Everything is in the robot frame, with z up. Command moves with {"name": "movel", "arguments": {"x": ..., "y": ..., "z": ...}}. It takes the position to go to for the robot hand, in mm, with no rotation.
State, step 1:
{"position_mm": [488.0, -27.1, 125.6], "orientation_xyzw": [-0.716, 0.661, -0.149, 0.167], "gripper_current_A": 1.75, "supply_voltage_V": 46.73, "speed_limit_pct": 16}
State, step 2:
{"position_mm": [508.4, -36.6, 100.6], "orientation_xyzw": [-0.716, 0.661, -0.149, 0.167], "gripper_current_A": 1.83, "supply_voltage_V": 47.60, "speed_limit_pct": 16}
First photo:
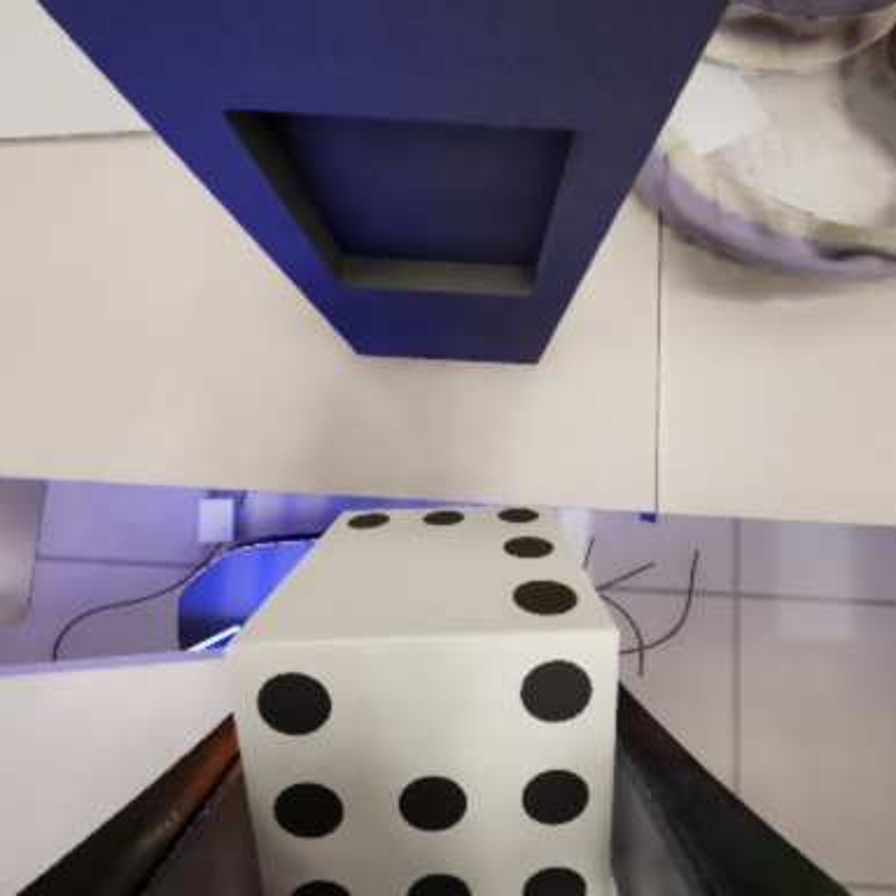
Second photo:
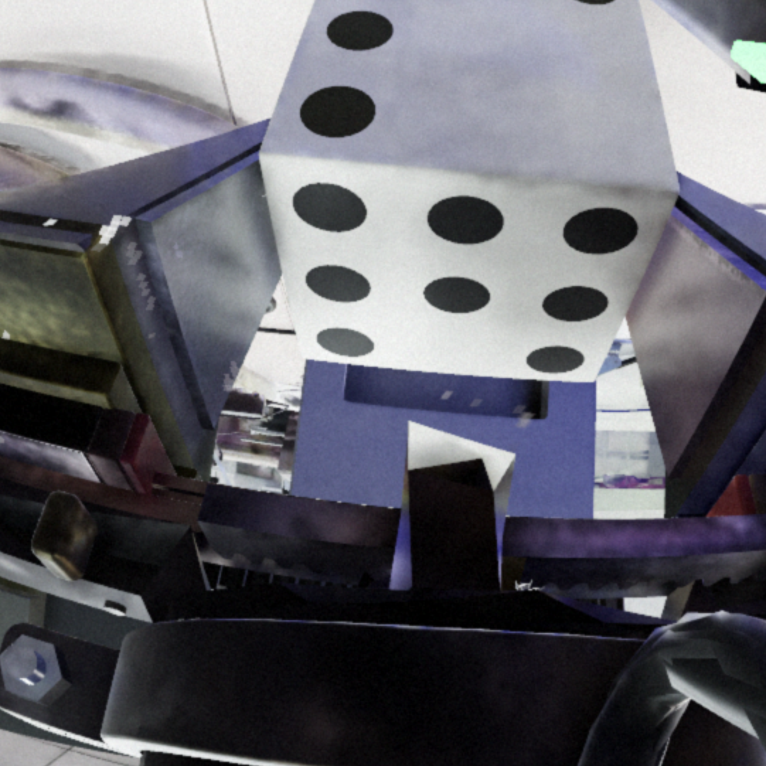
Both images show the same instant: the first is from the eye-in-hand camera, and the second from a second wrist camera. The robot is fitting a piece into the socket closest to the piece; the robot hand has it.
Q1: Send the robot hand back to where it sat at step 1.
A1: {"name": "movel", "arguments": {"x": 488.0, "y": -27.1, "z": 125.6}}
